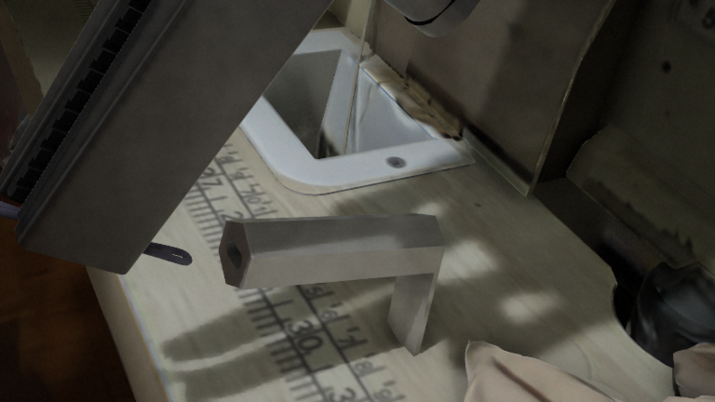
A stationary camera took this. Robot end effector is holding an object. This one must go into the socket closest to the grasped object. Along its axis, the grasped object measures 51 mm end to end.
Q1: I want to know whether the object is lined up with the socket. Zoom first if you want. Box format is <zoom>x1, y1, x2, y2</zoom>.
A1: <zoom>130, 190, 310, 370</zoom>
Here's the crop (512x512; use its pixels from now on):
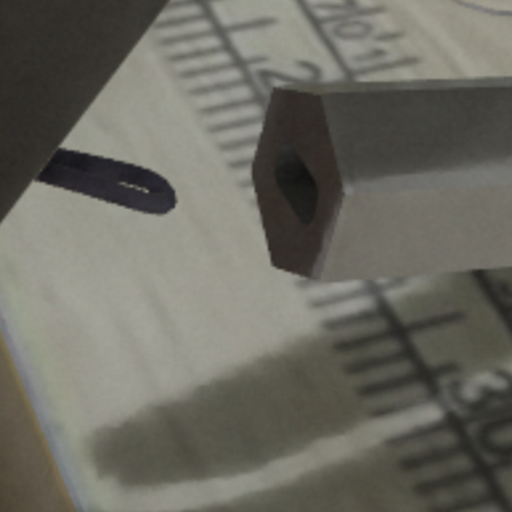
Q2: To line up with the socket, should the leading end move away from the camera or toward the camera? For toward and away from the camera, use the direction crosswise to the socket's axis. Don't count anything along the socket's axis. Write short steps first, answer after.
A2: Leading end at [173, 196], socket at [295, 182]
Gap along the axis ≈ 8.5 mm
Pushed straight in, it lands at [280, 190]
Its miss has a component of 15.7 px away from the camera
Scale that way ≈ 5.88 px/mm
Offset = 15.7 / 5.88 = 2.7 mm
So: Toward
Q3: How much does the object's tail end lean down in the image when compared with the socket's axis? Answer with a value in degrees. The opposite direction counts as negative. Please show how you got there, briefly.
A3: Leading end at [173, 196]
10 mm back along its center line: [58, 166]
If it were straight, that would be at [38, 205]
The difference has a component of 37.5 px up in the image
At about 14.31 px/mm, that's 37.5 / 14.31 = 2.6 mm
Its tail end leans asin(2.6 / 10) = 15° that way, so its leading end points down in the image
So: -15
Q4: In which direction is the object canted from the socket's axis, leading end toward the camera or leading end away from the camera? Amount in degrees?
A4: Away, 14 degrees
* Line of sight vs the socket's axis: 64 degrees
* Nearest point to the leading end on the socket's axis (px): [187, 189]
